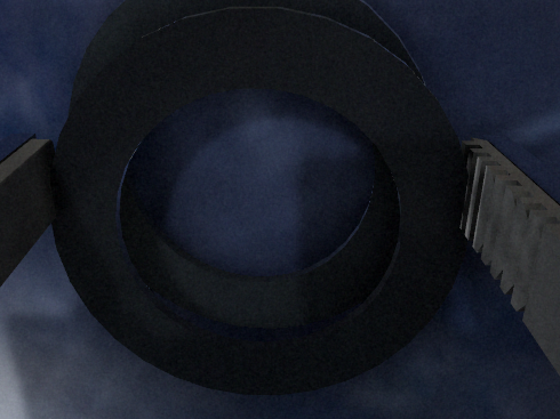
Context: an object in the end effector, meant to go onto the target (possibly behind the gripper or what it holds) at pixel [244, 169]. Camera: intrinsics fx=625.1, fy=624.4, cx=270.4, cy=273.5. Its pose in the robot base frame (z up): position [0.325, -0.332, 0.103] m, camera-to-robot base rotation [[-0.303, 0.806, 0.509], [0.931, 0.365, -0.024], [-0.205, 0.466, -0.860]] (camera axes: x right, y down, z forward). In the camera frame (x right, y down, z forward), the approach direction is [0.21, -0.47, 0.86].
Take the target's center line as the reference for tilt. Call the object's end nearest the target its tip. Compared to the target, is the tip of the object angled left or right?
Left.
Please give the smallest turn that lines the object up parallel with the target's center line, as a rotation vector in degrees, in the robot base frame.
[9, 2, 0]
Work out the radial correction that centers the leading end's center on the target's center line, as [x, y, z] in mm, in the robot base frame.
[-3.6, -6.5, 0.0]
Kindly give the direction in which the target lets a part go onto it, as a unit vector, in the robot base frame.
[0.00, 0.00, -1.00]
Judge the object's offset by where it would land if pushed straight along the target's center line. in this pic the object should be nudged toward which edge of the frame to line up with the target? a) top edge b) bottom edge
a
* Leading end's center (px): (258, 226)
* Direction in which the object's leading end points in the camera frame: [0.04, -0.49, 0.87]
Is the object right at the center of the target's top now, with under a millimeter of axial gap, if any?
No
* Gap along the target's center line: 11 mm
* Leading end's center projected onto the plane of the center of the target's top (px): (273, 200)
